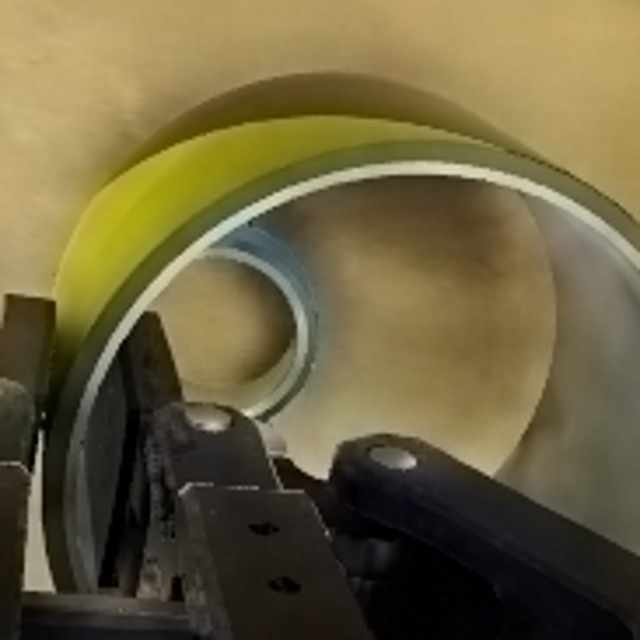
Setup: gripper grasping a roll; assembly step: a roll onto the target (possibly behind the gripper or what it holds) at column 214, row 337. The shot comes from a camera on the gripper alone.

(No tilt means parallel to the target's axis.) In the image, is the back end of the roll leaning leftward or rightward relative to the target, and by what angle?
Rightward, 10°

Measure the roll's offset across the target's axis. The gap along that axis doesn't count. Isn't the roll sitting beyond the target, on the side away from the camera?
No

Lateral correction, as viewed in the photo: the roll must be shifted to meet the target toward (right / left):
Left

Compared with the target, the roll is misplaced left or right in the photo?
Right

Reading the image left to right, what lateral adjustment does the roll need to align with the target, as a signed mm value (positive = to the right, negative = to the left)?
-17.6 mm
